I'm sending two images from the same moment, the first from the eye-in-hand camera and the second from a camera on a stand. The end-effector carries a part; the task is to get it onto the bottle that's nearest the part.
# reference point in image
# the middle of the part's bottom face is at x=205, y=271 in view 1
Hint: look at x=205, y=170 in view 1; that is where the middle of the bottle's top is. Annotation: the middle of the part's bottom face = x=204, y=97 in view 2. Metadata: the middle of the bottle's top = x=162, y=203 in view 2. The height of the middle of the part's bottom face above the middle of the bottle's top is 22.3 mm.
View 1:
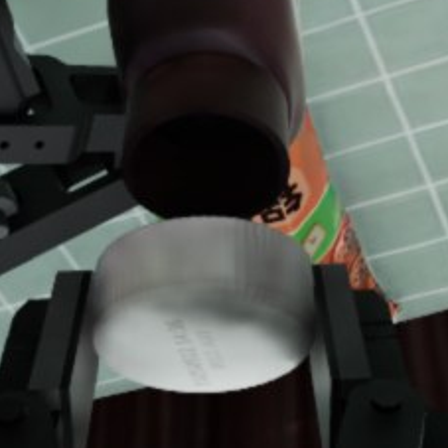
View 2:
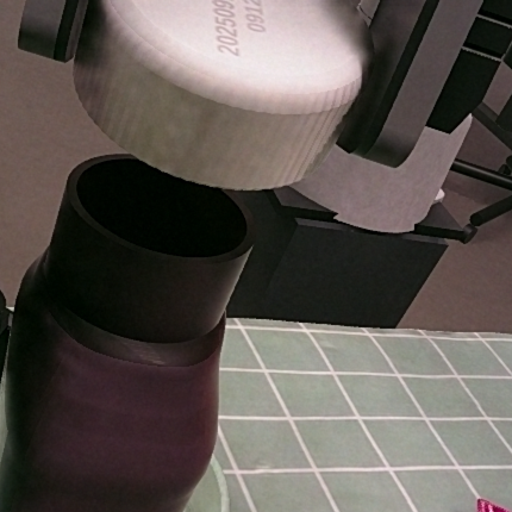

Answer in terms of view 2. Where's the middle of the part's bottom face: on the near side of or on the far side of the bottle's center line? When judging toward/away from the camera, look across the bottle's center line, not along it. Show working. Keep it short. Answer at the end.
View 2: leading end at x=204, y=97, bottle at x=162, y=203
View 1: leading end at x=205, y=271, bottle at x=205, y=170
Let g be the gap along the axis, d the offset away from view 2's camera, and s the offset to the right in view 2
s ≈ 0.6 mm
In view 2 it looks 17.2 mm out along the axis: 0.88 g + 0.48 d = 17.2
In view 1 it looks 19.4 mm out along the axis: 0.7 g - 0.71 d + 0.04 s = 19.4
Solving: g = 22.4 mm, d = -5.2 mm
Answer: near side
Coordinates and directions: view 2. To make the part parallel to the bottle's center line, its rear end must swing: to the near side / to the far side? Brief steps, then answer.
If it were straight, the part would be seen about 69° from end-on
It's seen about 57° from end-on
Its rear end leans 69 - 57 = 12° to the near side, so its leading end points to the far side
Answer: far side
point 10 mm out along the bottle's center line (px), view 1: x=204, y=205
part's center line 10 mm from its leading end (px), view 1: x=204, y=319
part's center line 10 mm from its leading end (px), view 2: x=226, y=40
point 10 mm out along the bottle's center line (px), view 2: x=180, y=153
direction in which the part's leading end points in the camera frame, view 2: [-0.20, 0.59, 0.78]
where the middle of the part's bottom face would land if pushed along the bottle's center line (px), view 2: x=161, y=218
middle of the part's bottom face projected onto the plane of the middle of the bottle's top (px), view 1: x=206, y=187
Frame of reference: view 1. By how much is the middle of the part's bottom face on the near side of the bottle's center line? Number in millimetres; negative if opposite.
-5.2
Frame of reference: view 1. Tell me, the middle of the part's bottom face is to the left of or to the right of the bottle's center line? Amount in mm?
0.3 mm right
